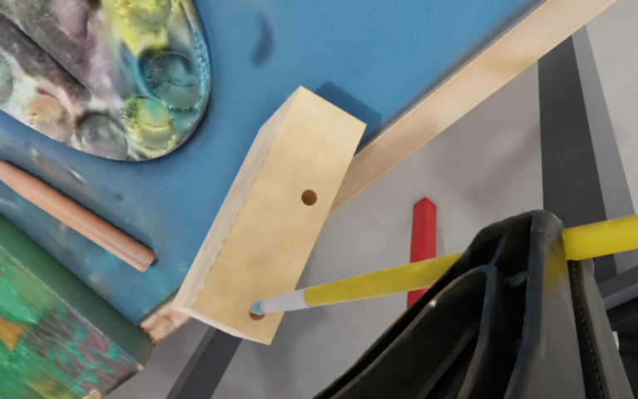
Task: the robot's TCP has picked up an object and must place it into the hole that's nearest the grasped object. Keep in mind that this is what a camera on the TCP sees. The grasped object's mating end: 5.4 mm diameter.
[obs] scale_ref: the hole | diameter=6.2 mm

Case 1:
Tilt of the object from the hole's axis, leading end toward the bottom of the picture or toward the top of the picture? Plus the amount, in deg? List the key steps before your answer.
Leading end at (252,308)
50 mm back along its center line: (322,294)
If it were straight, that would be at (299,311)
The difference has a component of 16.8 px toward the top of the picture
At about 3.94 px/mm, that's 16.8 / 3.94 = 4.3 mm
Its rear end leans asin(4.3 / 50) = 5° that way, so its leading end points toward the bottom of the picture
Answer: Down, 5°
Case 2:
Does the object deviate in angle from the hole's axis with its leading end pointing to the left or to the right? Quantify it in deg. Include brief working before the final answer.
Leading end at (252,308)
50 mm back along its center line: (322,294)
If it were straight, that would be at (299,311)
The difference has a component of 24.5 px to the right
At about 3.66 px/mm, that's 24.5 / 3.66 = 6.7 mm
Its rear end leans asin(6.7 / 50) = 8° that way, so its leading end points to the left
Answer: Left, 8°
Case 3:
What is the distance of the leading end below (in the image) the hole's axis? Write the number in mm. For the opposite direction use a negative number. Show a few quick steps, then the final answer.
Leading end at (252,308), hole at (257,311)
Gap along the axis ≈ 11.3 mm
Pushed straight in, it lands at (244,308)
Its miss has a component of 3.3 px toward the top of the picture
Scale that way ≈ 2.9 px/mm
Offset = 3.3 / 2.9 = 1.1 mm
Answer: -1.1
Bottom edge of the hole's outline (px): (257,320)
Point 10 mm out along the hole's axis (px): (264,312)
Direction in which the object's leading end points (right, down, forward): [-0.46, 0.23, 0.86]
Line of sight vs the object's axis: 22°
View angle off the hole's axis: 14°
